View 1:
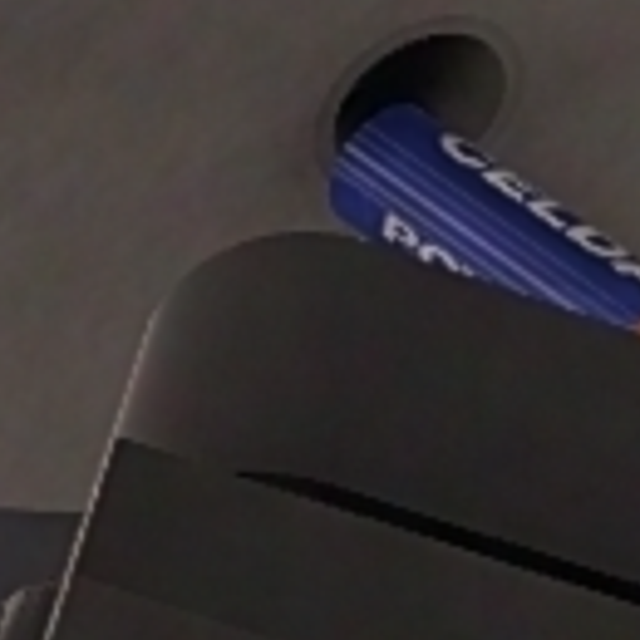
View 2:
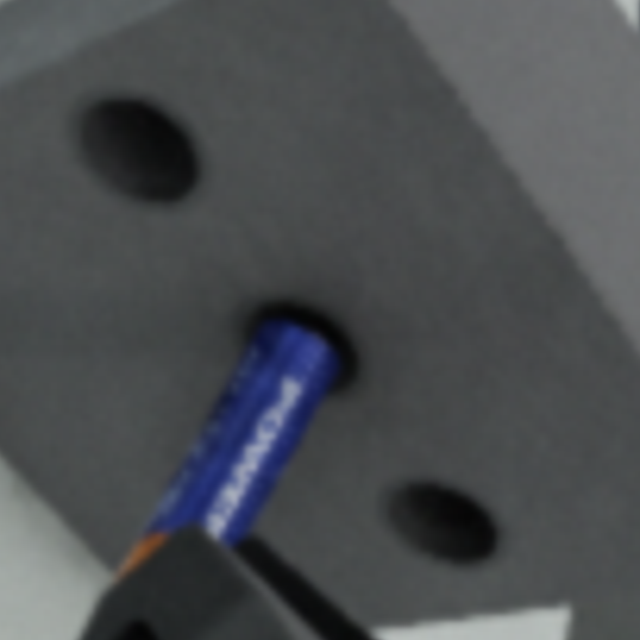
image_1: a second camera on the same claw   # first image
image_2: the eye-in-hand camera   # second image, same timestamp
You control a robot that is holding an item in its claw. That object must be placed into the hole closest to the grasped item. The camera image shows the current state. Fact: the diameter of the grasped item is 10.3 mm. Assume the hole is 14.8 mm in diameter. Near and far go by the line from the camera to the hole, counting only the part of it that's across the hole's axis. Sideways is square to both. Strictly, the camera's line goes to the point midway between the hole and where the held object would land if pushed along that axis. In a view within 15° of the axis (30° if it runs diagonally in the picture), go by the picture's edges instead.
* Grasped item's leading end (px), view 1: [371, 158]
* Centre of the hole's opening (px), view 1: [420, 109]
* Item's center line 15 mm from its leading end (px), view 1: [514, 259]
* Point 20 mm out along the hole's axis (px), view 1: [538, 280]
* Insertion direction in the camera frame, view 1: [-0.41, -0.67, 0.62]
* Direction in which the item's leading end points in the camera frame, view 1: [-0.69, -0.52, 0.51]
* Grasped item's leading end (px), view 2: [303, 340]
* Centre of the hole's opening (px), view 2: [300, 349]
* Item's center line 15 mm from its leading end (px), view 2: [241, 450]
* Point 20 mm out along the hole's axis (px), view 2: [231, 472]
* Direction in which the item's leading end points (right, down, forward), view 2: [0.47, -0.83, 0.31]
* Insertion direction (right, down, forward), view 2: [0.40, -0.69, 0.60]
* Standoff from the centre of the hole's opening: 3.1 mm
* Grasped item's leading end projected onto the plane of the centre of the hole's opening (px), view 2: [313, 322]
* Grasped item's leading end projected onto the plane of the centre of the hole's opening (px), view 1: [355, 133]
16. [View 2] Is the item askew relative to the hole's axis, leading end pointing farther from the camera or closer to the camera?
Closer
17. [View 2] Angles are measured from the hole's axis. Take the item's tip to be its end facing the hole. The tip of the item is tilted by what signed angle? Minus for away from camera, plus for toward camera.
+19°
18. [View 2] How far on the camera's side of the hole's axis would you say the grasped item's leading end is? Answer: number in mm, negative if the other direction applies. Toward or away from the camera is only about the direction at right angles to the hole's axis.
5.5
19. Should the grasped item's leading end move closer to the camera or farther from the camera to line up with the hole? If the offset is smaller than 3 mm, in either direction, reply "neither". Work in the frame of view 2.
Farther
